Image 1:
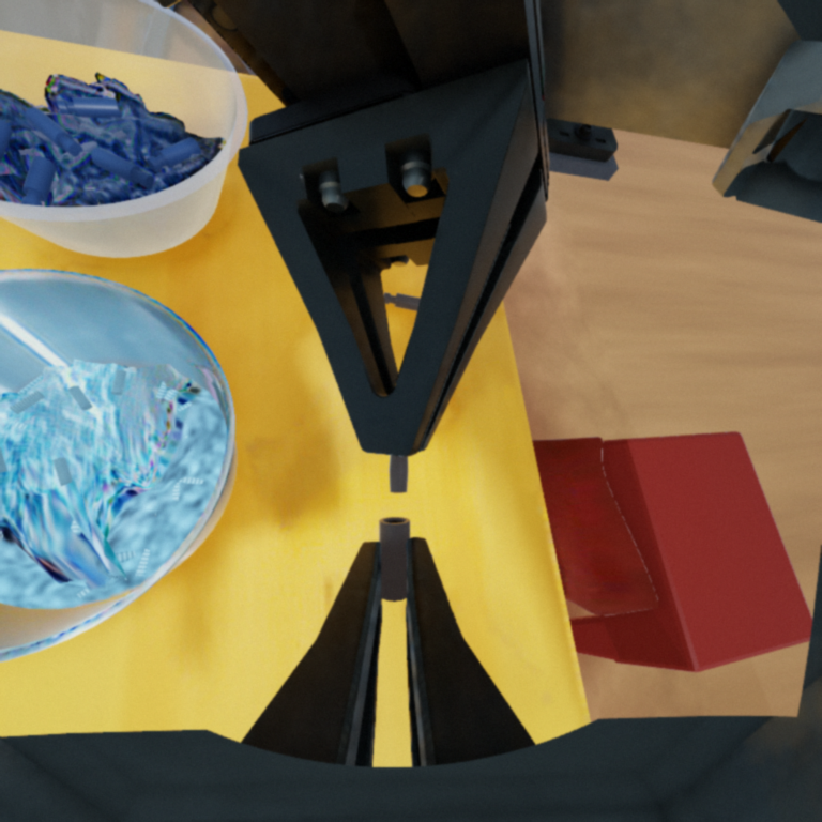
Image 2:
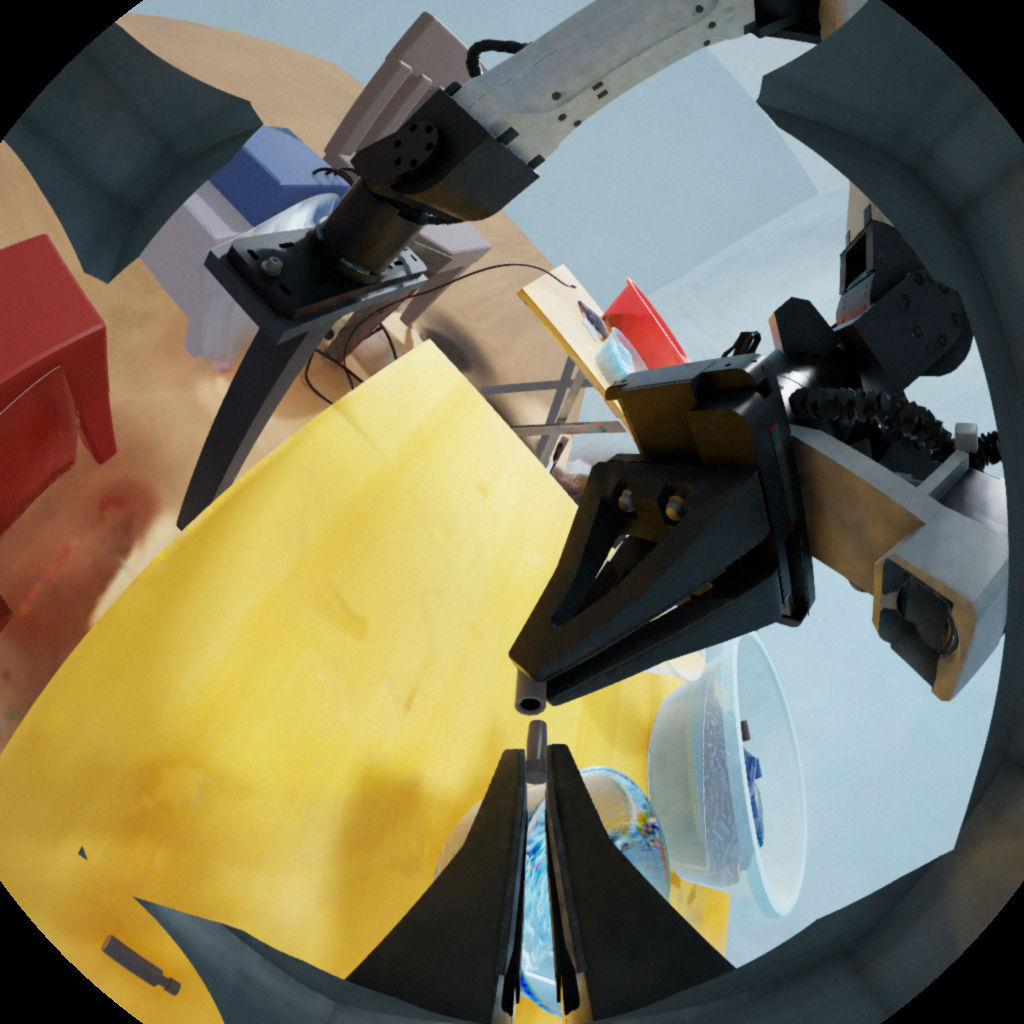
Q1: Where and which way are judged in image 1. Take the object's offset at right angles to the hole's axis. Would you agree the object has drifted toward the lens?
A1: Yes
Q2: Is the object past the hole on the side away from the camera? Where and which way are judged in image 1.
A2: No
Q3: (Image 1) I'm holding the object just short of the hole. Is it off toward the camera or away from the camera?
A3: It's off toward the camera.
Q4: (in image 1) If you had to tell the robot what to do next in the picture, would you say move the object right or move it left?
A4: I'd say move it left.
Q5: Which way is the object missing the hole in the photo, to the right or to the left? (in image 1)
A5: It's missing it to the right.
